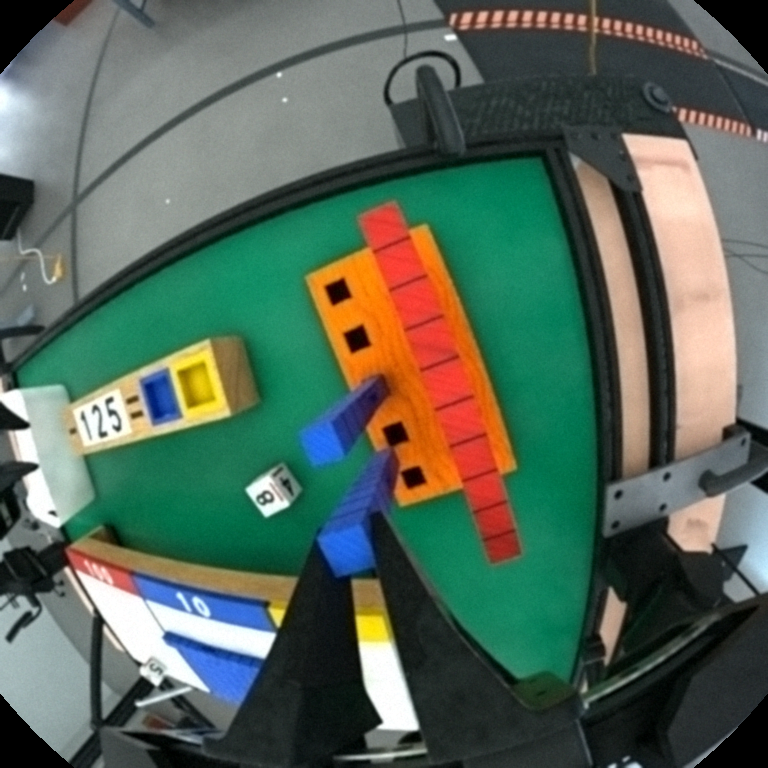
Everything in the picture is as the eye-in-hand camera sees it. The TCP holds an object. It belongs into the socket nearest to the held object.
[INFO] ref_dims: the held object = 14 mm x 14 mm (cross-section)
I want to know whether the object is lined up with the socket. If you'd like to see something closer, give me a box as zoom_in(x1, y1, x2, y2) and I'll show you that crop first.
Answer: zoom_in(360, 410, 470, 520)
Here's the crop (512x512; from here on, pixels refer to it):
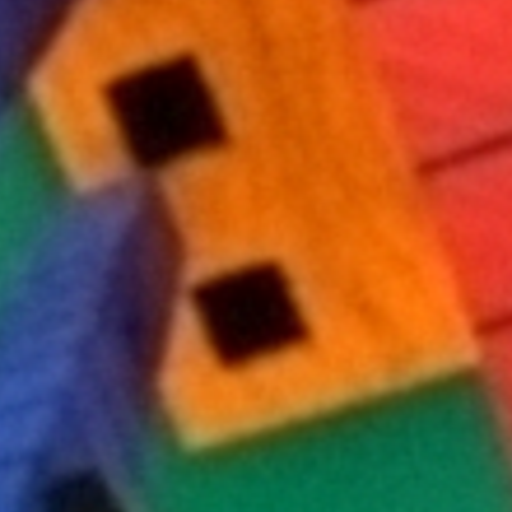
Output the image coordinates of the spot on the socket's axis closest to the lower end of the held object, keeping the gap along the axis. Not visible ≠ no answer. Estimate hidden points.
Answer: (152, 148)
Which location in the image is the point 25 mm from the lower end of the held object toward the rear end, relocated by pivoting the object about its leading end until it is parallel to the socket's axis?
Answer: (99, 295)
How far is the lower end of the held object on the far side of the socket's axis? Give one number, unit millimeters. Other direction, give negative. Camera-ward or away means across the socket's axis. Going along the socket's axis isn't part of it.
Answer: 12
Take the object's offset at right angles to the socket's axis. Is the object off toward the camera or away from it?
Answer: away
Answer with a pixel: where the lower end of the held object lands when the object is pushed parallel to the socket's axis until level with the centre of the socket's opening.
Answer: (141, 185)
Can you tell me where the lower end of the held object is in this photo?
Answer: (126, 224)
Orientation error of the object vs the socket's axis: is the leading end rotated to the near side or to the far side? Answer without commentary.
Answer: Far side
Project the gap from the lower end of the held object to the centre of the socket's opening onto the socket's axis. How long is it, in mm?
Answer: 16 mm
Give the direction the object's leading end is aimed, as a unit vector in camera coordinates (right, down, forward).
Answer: [0.09, 0.02, 1.00]
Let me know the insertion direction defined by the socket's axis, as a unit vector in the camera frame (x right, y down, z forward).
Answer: [0.15, -0.17, 0.97]
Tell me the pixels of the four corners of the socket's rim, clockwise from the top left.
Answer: (96, 82), (196, 47), (235, 144), (136, 177)
